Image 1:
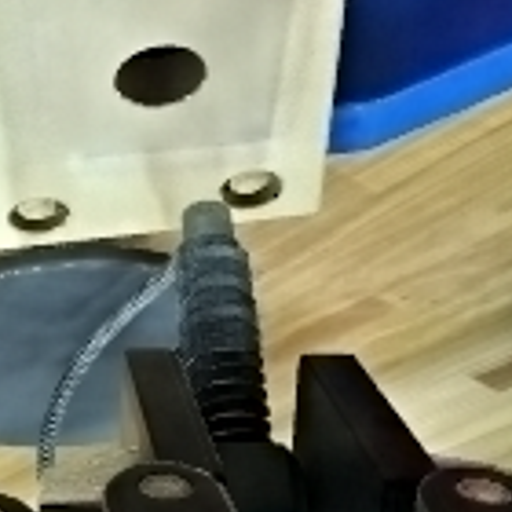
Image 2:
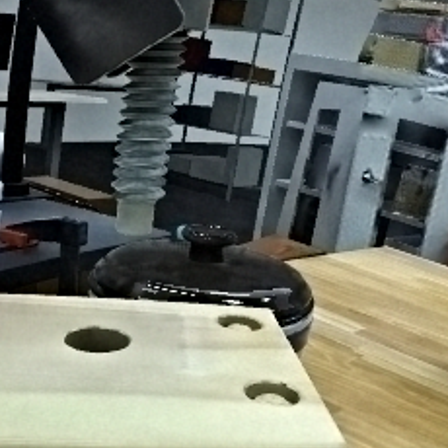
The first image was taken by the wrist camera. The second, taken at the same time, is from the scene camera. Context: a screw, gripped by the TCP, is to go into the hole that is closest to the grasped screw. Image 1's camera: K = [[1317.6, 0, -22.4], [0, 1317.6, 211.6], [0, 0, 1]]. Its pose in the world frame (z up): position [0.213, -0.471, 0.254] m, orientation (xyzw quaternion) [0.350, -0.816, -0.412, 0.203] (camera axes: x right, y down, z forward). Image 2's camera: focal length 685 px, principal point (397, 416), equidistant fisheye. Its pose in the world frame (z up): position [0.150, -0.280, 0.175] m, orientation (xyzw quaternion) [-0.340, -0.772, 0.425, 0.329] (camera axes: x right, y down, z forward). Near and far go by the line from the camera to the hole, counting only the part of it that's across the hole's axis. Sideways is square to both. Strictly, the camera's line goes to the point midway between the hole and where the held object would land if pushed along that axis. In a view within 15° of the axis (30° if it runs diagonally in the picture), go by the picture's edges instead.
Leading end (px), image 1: (205, 213)
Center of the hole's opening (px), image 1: (160, 77)
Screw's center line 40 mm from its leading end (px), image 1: (232, 461)
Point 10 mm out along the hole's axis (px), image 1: (168, 127)
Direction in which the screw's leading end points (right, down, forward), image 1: [0.01, -0.81, 0.58]
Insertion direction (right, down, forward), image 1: [-0.04, -0.81, 0.58]
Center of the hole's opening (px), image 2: (97, 338)
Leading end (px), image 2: (133, 231)
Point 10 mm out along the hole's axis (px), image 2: (99, 292)
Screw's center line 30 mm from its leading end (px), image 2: (152, 83)
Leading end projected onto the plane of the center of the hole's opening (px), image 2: (124, 333)
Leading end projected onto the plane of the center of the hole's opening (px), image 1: (185, 98)
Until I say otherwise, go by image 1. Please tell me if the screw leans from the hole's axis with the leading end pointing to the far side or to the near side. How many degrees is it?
Far side, 1°
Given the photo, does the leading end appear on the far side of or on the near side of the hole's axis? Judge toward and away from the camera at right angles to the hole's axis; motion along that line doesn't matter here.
Far side
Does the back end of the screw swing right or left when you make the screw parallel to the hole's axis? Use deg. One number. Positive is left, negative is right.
-3
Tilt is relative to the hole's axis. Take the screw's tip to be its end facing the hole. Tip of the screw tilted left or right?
Right
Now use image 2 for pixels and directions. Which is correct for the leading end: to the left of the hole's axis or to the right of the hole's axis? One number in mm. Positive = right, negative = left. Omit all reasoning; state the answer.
5.8
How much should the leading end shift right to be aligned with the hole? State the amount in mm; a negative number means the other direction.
-5.8
